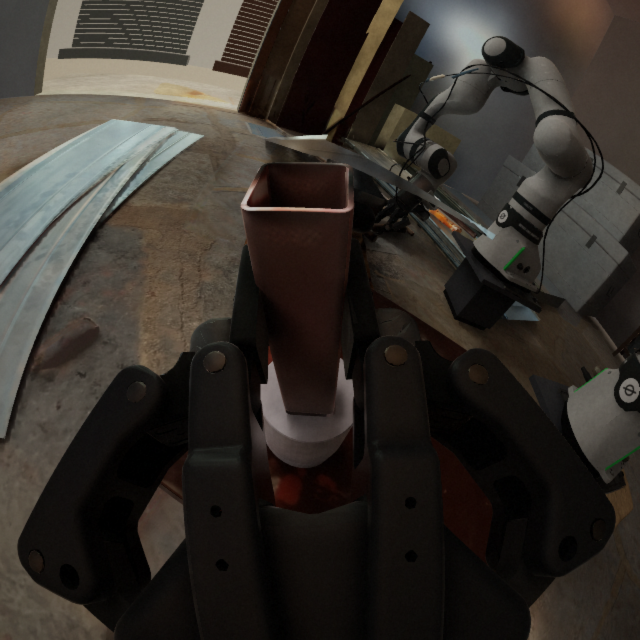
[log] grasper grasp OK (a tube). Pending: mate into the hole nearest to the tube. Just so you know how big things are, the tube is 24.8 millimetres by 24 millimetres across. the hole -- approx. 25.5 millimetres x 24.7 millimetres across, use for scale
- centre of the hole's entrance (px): [310, 392]
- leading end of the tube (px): [310, 389]
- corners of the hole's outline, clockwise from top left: [287, 368], [335, 371], [335, 417], [284, 414]
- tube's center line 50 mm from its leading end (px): [307, 330]
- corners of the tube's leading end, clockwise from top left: [289, 366], [336, 369], [334, 414], [283, 411]
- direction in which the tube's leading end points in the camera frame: [0.00, 0.61, 0.79]
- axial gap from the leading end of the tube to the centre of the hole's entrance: 2.4 mm
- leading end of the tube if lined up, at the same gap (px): [311, 390]

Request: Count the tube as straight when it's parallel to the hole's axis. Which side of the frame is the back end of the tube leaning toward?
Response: Left

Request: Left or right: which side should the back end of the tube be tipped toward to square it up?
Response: Right

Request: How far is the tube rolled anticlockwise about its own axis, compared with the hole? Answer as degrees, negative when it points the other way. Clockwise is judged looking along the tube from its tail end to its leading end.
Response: -3

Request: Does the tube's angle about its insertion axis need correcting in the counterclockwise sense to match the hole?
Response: Yes.

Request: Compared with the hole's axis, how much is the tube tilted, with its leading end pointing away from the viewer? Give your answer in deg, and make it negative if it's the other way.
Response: 1

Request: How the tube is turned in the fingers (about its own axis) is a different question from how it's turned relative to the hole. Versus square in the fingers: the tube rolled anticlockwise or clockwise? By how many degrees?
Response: clockwise, 8°
